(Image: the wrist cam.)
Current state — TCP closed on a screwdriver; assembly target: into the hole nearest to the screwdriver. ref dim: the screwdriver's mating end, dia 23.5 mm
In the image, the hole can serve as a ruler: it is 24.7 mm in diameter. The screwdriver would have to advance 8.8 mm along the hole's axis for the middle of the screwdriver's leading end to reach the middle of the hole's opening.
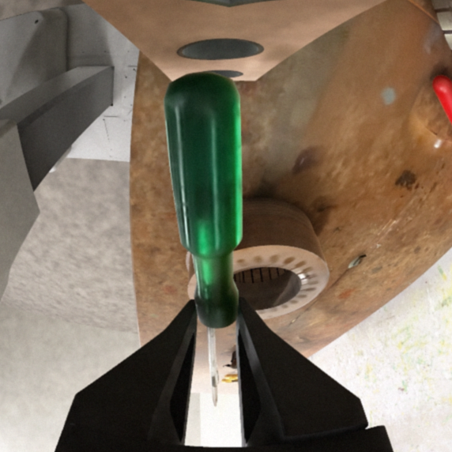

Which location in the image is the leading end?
(200, 73)

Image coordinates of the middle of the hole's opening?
(220, 50)

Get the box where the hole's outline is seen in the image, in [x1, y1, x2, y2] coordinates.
[182, 40, 258, 58]

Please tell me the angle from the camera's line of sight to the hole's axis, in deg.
74.6

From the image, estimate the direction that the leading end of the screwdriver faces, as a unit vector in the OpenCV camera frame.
[-0.04, -0.87, -0.50]

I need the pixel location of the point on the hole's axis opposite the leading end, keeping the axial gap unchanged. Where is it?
(221, 74)

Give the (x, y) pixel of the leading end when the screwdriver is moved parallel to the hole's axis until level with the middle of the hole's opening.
(198, 47)

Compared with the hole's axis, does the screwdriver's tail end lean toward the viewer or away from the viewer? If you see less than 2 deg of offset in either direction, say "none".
none

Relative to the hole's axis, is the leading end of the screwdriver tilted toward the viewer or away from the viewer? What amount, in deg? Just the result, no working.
1.0 deg toward

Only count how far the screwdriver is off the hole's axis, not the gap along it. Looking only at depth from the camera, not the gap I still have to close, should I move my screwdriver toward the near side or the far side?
Toward the far side.

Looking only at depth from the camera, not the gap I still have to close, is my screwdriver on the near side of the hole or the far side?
It's on the near side.

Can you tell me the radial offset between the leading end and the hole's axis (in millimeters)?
8.7

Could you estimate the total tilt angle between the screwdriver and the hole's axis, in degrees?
1.0
